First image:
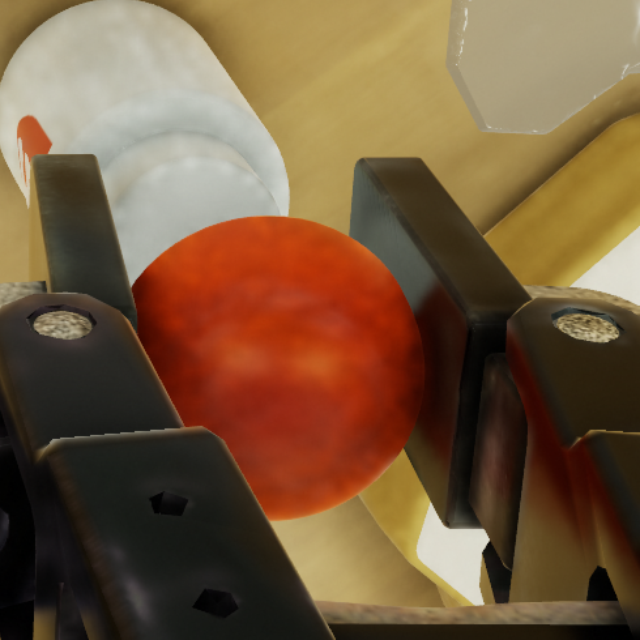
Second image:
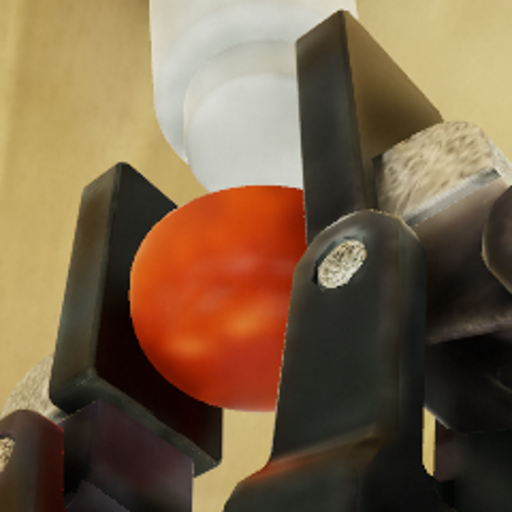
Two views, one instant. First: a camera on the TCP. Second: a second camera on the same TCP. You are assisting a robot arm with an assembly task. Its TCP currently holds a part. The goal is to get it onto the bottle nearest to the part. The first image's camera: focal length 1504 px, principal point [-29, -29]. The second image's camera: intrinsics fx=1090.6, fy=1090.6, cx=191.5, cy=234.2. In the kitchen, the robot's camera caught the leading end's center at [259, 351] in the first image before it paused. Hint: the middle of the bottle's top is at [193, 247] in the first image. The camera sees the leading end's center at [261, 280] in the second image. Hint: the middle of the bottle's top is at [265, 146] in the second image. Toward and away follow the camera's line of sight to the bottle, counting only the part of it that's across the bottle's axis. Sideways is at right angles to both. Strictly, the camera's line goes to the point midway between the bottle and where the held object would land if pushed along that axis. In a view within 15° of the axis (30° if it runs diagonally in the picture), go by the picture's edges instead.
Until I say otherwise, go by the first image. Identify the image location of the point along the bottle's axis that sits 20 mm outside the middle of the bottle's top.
[242, 326]
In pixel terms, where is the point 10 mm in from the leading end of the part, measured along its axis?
[281, 409]
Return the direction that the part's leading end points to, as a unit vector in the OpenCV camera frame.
[-0.02, -0.28, 0.96]
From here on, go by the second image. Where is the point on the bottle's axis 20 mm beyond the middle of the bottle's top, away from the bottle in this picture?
[274, 237]
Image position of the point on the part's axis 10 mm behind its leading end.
[263, 347]
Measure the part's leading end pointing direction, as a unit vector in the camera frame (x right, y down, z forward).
[0.03, -0.69, 0.73]
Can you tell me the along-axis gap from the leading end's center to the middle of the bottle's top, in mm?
29.0 mm
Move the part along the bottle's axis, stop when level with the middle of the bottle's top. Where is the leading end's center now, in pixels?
[250, 141]
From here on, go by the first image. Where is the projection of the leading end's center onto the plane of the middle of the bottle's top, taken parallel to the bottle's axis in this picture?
[186, 232]
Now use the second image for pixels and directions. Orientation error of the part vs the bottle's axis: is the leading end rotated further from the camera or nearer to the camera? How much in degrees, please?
Nearer, 5°
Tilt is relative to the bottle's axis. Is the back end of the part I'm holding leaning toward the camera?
No.
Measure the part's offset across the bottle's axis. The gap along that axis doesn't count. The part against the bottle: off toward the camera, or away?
toward the camera
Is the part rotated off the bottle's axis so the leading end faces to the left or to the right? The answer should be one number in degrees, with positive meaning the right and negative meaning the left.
3
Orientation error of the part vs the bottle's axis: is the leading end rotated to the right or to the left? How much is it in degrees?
Right, 3°
